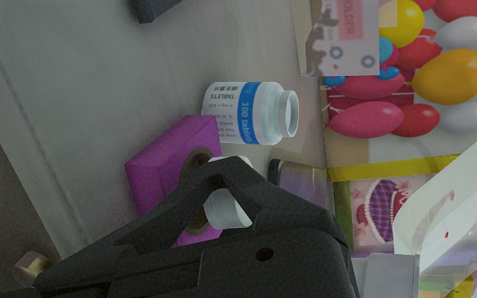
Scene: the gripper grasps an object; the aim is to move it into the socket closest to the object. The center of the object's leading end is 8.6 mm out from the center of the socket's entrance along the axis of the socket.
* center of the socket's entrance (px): (200, 191)
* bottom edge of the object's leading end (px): (218, 229)
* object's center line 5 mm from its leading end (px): (229, 192)
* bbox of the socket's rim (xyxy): [180, 152, 217, 229]
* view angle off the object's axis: 66.7 degrees
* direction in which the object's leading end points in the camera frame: [-0.94, 0.09, 0.34]
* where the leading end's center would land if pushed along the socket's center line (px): (197, 191)
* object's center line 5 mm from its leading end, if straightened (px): (229, 194)
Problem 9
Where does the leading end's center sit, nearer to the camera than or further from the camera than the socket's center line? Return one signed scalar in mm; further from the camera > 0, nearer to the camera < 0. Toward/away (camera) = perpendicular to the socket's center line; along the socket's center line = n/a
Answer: -2.1
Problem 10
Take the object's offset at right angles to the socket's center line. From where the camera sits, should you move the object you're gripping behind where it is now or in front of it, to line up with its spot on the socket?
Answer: Behind
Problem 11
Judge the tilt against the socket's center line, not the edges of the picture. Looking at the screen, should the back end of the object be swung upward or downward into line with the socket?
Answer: downward
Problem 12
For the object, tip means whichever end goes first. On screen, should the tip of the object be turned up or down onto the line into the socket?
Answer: up
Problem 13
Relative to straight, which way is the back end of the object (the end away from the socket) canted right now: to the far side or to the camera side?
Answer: Far side
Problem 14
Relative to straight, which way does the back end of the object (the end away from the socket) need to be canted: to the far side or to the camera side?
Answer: Camera side
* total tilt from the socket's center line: 8.1 degrees
